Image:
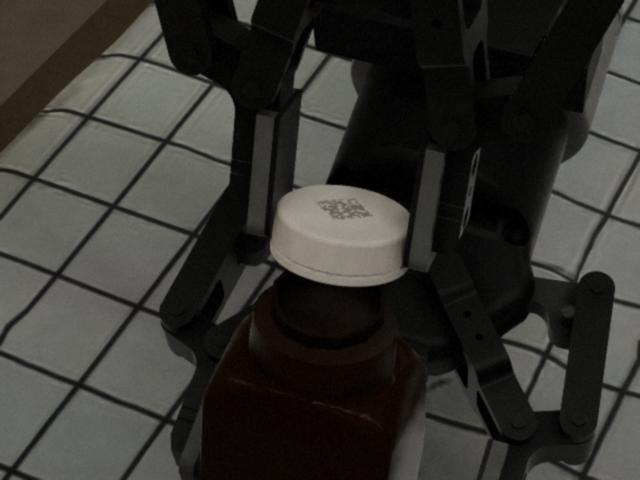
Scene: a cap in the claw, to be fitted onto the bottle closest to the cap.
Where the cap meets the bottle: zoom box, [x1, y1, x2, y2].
[200, 150, 480, 430]
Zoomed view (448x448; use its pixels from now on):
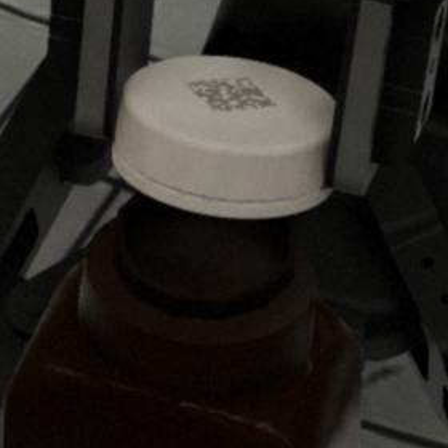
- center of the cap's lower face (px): [223, 167]
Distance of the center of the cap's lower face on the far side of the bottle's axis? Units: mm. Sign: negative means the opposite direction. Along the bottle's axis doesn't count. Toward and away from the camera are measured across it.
-1.9
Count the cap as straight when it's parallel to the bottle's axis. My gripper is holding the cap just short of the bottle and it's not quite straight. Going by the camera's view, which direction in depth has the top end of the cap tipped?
Away from the camera
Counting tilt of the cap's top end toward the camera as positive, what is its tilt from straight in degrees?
-17°
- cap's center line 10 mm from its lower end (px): [230, 114]
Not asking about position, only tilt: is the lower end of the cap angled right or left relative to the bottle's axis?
left
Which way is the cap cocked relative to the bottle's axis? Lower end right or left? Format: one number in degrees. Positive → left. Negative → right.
4
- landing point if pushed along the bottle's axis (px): [218, 242]
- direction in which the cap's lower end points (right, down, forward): [-0.12, 0.90, 0.43]
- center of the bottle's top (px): [206, 234]
